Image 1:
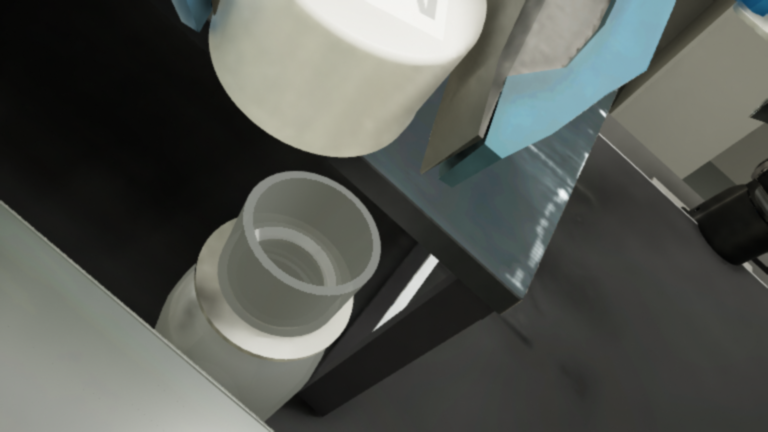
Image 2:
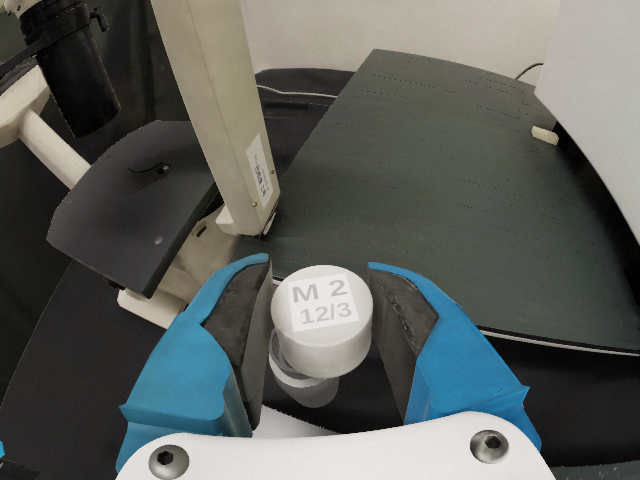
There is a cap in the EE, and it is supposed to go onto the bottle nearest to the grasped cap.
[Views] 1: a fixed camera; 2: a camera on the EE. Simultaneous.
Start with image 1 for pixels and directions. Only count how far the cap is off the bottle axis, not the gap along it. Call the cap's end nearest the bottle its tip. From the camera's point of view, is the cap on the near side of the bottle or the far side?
The far side.
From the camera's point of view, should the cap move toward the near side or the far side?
Toward the near side.
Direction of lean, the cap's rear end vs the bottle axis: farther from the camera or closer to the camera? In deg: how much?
Closer, 12°
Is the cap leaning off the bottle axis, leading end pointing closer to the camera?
No
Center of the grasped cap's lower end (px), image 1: [320, 61]
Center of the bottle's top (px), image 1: [316, 229]
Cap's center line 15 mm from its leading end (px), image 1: [350, 6]
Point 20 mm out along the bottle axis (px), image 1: [351, 178]
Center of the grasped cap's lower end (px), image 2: [325, 336]
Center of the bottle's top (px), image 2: [297, 343]
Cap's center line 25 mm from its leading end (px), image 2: [321, 303]
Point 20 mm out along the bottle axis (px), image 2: [293, 332]
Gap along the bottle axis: 36.3 mm
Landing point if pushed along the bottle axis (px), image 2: [326, 356]
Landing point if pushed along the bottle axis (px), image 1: [263, 175]
